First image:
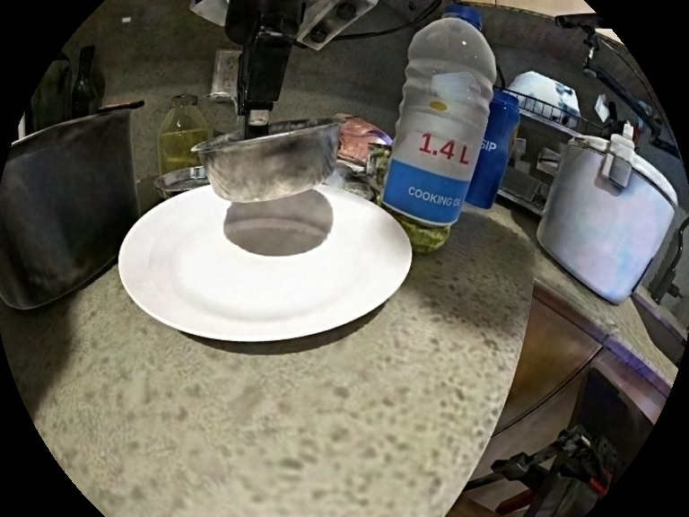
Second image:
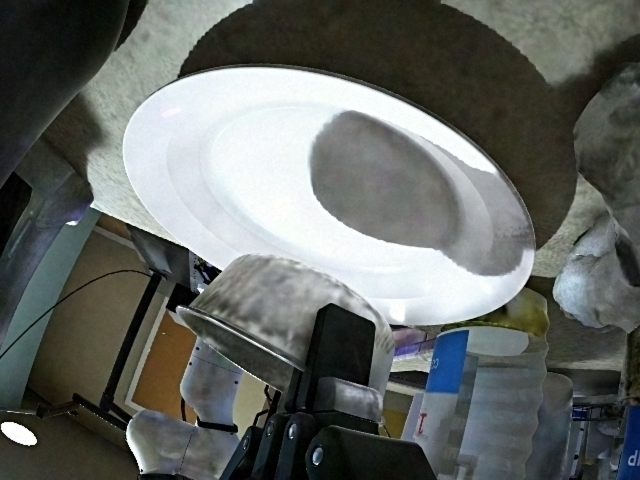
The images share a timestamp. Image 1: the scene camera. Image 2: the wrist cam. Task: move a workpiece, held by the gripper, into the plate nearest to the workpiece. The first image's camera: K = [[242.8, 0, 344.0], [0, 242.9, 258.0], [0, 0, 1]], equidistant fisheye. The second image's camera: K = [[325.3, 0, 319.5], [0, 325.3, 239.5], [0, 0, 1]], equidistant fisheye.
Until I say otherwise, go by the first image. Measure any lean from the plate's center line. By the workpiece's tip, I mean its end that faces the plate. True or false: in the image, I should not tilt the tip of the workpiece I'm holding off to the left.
False
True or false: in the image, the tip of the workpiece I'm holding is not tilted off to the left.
True
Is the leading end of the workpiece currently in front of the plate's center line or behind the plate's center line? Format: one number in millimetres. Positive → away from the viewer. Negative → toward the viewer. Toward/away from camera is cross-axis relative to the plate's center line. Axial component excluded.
7.1
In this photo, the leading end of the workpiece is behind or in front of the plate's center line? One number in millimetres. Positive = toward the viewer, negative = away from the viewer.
-7.1
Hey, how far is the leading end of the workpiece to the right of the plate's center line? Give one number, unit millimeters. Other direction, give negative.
8.4
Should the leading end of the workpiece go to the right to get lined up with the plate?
No
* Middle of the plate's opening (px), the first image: [263, 218]
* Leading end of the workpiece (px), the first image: [274, 180]
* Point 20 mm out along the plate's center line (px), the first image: [263, 194]
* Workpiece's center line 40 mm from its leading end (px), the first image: [266, 130]
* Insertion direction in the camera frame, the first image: [-0.15, 0.83, 0.54]
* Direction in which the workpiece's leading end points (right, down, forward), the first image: [0.05, 0.80, 0.60]
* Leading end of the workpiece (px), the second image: [313, 306]
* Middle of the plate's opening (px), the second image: [309, 252]
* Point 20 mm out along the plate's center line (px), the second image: [298, 285]
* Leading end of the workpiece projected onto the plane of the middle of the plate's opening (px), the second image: [328, 258]
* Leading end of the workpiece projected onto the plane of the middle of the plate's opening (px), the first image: [273, 214]
